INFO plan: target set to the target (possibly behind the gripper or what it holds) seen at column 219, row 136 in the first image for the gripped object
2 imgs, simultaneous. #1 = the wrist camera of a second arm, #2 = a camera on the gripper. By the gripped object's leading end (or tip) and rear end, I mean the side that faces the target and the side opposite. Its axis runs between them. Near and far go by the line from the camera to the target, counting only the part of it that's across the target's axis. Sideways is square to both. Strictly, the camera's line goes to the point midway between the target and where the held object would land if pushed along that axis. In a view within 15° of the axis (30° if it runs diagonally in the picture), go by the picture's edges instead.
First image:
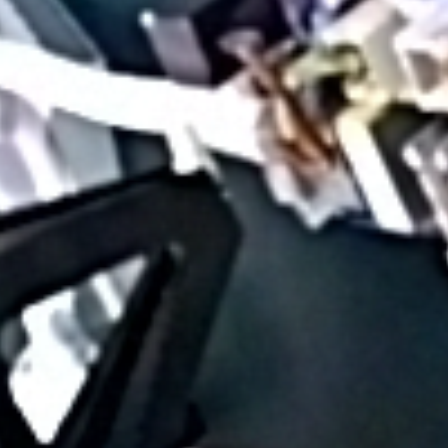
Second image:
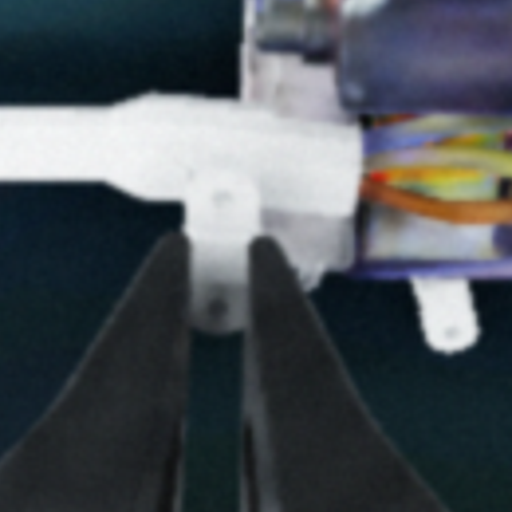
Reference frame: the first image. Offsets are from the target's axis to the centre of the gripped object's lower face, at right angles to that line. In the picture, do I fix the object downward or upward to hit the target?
Fix it upward in the picture.
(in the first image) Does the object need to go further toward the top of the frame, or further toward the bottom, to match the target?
Further toward the top
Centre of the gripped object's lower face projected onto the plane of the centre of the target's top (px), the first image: (223, 153)
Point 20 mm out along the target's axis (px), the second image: (237, 317)
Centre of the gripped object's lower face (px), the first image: (206, 167)
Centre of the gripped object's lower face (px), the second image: (220, 235)
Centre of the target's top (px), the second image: (238, 184)
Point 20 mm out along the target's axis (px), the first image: (144, 199)
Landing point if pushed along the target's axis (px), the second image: (221, 209)
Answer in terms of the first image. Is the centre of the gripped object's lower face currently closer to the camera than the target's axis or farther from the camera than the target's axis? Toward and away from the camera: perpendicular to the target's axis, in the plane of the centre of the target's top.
Farther
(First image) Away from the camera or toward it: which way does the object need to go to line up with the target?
toward
